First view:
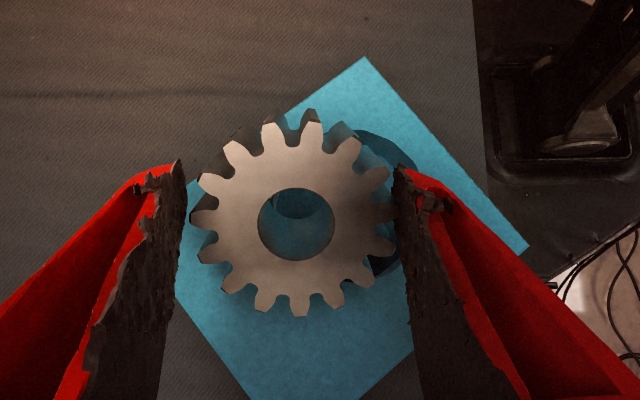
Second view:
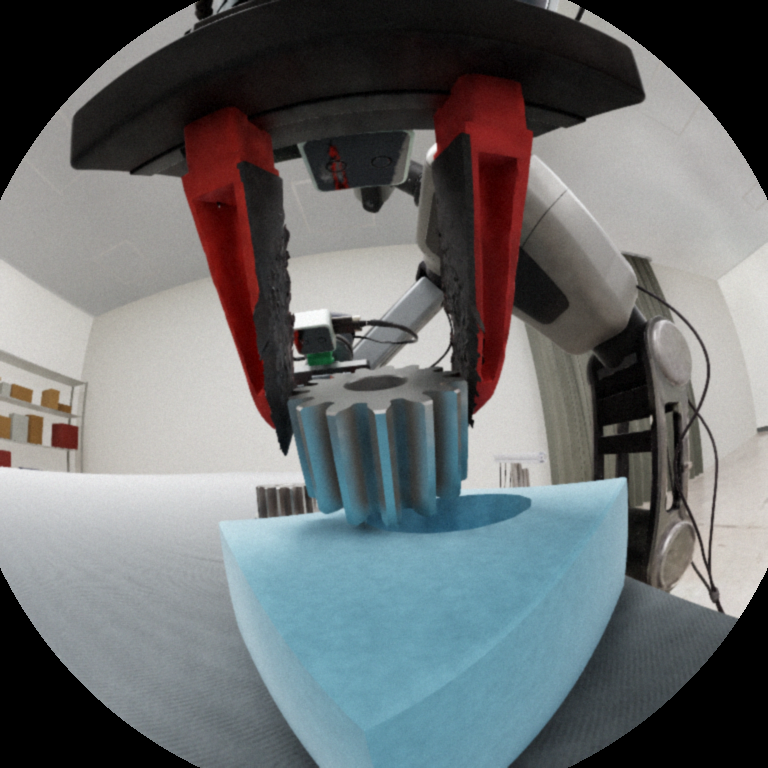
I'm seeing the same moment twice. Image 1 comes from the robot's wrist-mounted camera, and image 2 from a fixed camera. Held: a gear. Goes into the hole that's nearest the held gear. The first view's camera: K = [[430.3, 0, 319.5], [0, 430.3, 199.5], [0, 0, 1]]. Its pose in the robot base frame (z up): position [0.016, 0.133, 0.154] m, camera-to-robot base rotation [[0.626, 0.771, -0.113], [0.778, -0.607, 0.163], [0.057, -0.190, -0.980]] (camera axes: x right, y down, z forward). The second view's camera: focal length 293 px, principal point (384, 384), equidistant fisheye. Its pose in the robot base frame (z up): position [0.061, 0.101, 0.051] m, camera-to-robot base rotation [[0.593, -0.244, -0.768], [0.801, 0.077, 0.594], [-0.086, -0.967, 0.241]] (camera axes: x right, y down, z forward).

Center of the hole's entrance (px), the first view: (351, 203)
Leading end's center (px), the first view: (296, 191)
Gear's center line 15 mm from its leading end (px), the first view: (296, 209)
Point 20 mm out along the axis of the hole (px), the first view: (362, 187)
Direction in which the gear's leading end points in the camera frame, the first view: [-0.05, -0.29, 0.96]
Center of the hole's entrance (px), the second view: (448, 509)
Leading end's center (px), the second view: (386, 475)
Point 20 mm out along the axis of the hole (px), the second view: (441, 436)
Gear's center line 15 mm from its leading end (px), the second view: (380, 423)
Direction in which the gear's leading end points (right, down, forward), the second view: [0.10, 0.97, 0.24]
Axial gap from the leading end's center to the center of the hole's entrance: 11.0 mm
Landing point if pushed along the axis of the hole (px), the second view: (390, 515)
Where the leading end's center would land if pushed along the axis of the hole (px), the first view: (296, 199)
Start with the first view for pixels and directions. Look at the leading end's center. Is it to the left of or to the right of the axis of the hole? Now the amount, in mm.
15.6 mm left
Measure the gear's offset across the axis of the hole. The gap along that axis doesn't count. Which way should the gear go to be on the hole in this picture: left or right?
right
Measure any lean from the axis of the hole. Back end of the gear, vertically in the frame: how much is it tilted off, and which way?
28°, down
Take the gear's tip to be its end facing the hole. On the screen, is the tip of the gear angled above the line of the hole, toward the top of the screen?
Yes
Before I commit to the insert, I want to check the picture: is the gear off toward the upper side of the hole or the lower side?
It's off toward the upper side in the picture.
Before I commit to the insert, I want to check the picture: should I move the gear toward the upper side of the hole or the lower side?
Move it toward the lower side in the picture.
